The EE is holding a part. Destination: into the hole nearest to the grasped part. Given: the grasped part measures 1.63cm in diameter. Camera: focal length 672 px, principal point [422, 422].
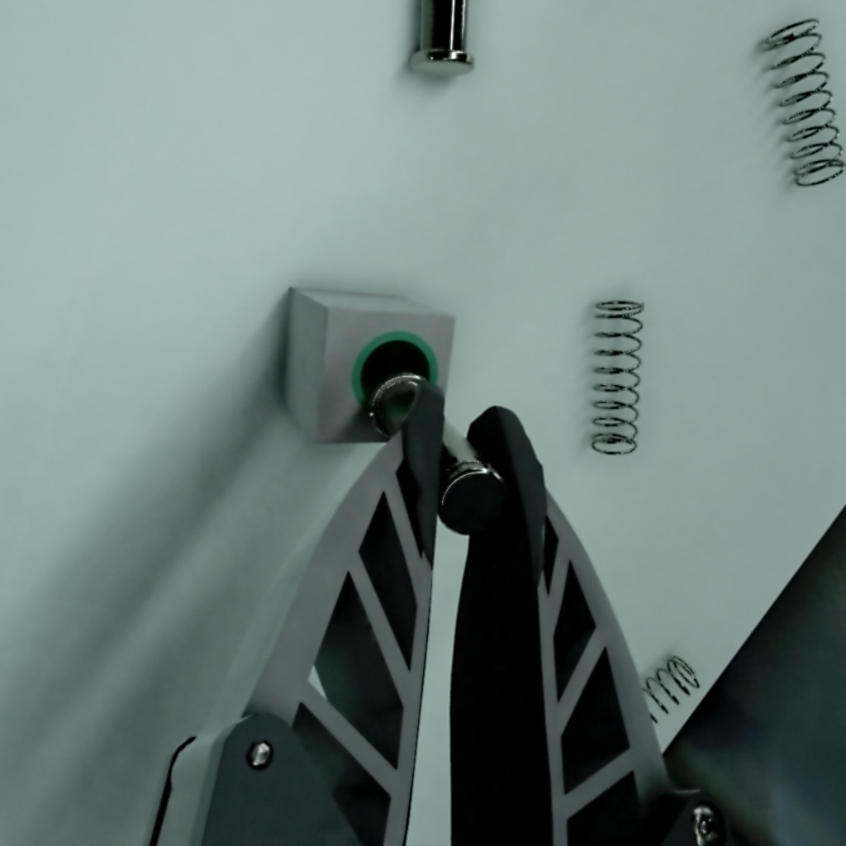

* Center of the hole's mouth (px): [396, 376]
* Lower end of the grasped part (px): [401, 404]
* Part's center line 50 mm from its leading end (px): [459, 483]
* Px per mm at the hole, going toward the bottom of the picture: 4.1
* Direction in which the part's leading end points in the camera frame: [-0.22, -0.29, 0.93]
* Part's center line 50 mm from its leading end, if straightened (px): [506, 481]
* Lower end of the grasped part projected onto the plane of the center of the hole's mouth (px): [397, 401]
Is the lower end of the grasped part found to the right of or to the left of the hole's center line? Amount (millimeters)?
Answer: 0 mm
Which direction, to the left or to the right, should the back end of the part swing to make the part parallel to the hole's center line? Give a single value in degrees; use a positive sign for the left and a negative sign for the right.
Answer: -10
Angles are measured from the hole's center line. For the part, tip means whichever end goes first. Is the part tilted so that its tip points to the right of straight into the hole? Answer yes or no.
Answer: yes
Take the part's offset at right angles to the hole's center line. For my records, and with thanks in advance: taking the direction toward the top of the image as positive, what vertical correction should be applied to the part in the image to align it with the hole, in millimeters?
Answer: +6 mm
